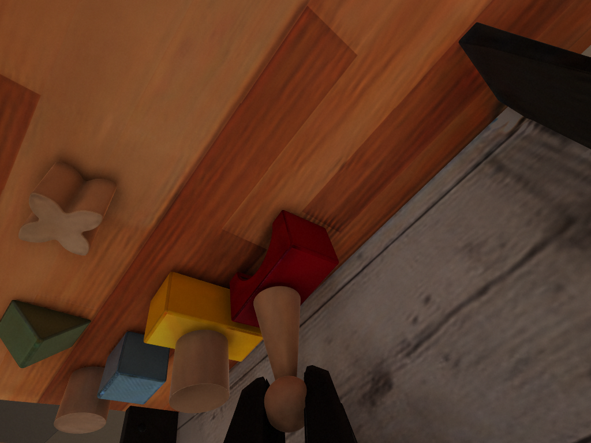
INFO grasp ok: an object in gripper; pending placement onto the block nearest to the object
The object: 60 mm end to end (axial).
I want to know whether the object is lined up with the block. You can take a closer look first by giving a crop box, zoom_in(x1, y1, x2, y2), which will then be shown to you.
zoom_in(150, 183, 410, 443)
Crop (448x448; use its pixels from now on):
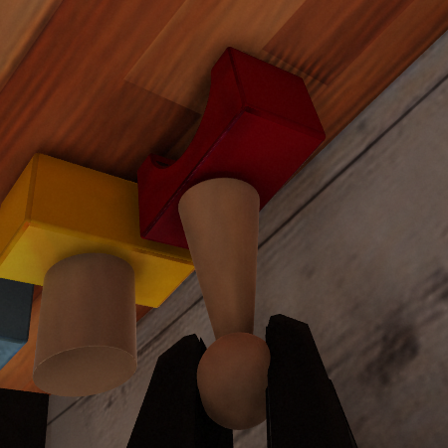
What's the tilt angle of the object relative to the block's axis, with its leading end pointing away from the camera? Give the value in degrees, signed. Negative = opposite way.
-1
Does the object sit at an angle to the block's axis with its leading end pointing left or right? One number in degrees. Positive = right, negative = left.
3
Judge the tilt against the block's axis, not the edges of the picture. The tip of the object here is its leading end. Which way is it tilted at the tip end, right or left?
right
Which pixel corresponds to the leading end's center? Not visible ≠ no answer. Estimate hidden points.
(219, 203)
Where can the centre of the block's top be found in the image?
(230, 191)
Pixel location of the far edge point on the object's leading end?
(224, 226)
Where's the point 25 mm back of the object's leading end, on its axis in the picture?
(227, 279)
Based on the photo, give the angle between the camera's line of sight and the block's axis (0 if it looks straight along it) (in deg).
51
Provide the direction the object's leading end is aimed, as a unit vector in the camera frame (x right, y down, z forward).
[-0.14, -0.63, 0.76]
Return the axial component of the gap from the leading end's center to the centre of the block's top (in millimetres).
2.3
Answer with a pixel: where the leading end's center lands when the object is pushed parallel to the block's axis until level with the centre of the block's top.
(218, 197)
